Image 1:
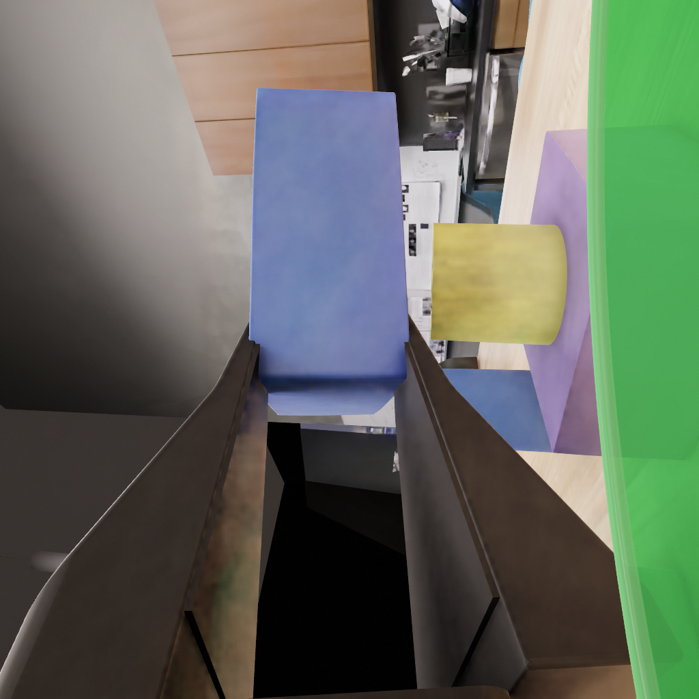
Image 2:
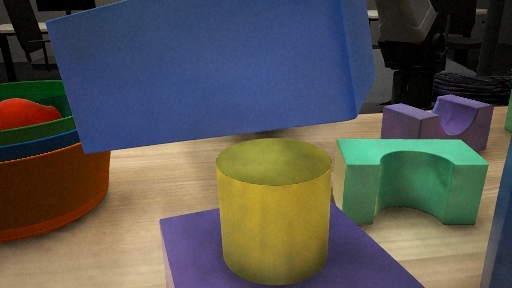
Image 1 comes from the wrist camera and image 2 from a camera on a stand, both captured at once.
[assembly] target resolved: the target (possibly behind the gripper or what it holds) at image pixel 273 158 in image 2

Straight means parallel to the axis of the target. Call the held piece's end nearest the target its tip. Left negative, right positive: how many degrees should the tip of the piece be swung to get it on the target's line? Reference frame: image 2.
-10°
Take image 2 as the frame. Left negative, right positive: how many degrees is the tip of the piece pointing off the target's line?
10°
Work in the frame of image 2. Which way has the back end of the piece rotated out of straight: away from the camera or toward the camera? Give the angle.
Away from the camera, 8°
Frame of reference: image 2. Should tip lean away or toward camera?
away
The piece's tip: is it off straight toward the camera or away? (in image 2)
Toward, by 8°.
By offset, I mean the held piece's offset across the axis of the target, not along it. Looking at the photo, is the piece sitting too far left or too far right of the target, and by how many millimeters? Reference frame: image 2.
Too far left, 7.0 mm
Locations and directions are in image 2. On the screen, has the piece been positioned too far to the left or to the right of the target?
It has been positioned too far to the left.
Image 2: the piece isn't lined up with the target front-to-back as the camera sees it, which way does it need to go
forward, toward the camera
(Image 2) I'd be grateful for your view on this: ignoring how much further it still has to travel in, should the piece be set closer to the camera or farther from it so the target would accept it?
closer
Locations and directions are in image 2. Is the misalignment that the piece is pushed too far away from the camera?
Yes
